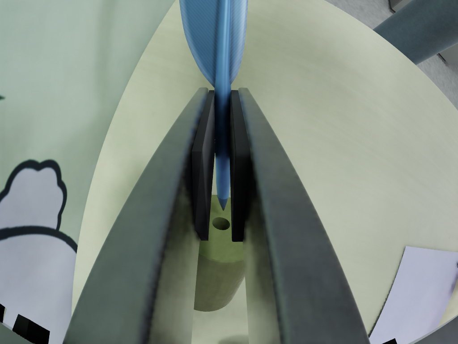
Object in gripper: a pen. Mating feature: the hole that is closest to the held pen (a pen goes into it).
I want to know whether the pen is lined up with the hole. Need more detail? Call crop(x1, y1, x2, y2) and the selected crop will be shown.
crop(180, 160, 280, 260)
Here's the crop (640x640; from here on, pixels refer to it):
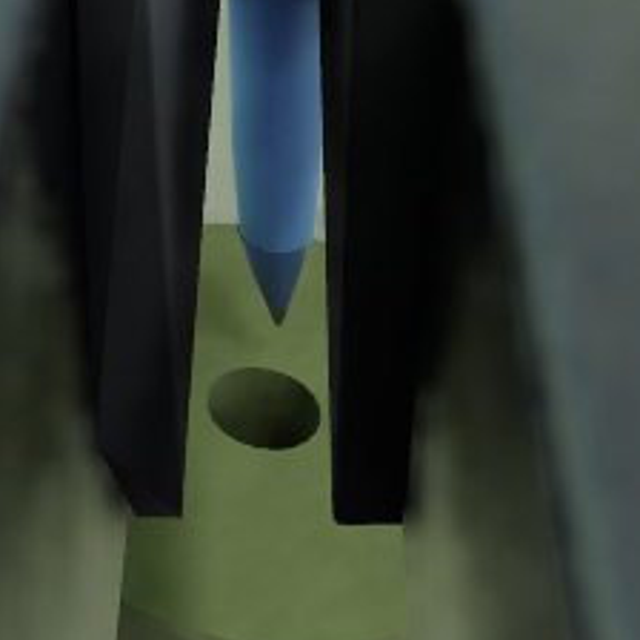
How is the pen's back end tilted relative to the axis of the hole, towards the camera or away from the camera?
away
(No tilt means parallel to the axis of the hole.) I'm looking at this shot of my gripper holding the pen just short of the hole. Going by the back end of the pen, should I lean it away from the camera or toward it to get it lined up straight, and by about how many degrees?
Toward the camera, 2°
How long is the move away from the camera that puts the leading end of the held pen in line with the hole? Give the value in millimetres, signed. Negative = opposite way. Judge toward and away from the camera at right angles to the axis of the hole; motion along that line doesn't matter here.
-4.9
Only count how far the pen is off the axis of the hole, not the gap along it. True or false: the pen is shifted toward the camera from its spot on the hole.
False
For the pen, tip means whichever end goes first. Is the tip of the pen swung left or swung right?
It's swung right.
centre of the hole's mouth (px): (264, 407)
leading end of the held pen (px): (278, 324)
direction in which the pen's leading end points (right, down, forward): [0.01, 0.88, 0.47]
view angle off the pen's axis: 52 degrees
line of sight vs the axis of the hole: 45 degrees
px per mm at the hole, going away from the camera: 9.0
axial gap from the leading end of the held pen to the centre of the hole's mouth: 4.6 mm
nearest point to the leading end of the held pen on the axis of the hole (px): (275, 367)
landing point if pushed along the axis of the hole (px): (267, 364)
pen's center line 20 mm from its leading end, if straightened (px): (334, 119)
